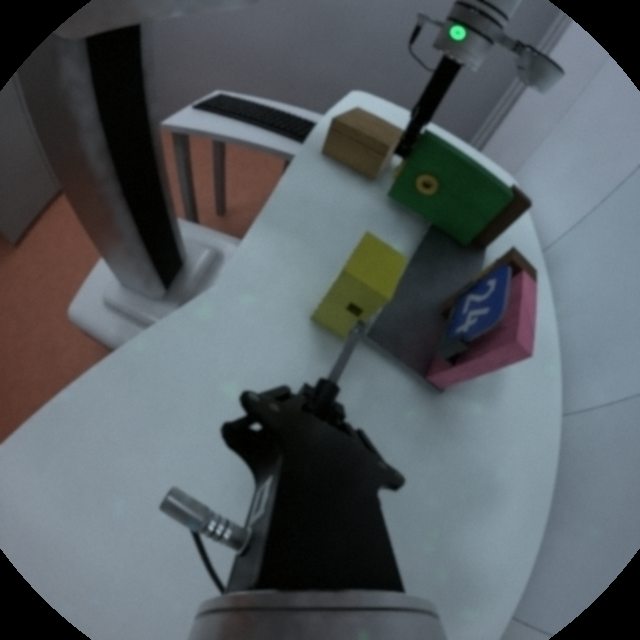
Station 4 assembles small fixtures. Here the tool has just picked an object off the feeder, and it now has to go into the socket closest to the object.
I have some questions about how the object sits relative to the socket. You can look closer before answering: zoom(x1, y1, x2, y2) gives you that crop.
zoom(310, 280, 410, 380)
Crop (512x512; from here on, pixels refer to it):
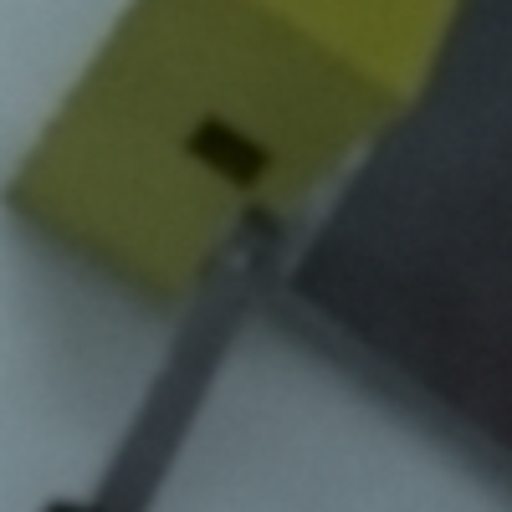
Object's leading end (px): (261, 213)
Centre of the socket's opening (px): (229, 153)
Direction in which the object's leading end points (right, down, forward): [0.45, -0.75, 0.48]
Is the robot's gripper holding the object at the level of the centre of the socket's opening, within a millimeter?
No
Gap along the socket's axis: 7 mm
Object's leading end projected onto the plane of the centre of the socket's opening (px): (279, 177)
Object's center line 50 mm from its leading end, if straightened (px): (119, 489)
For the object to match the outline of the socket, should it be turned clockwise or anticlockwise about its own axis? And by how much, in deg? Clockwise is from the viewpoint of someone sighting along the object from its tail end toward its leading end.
Can't tell exactly from this view: probably between 11° clockwise and 33° anticlockwise. A closer look or another angle would help.
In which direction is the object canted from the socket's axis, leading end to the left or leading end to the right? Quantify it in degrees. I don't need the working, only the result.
0°
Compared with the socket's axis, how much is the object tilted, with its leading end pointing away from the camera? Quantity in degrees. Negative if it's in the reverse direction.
2
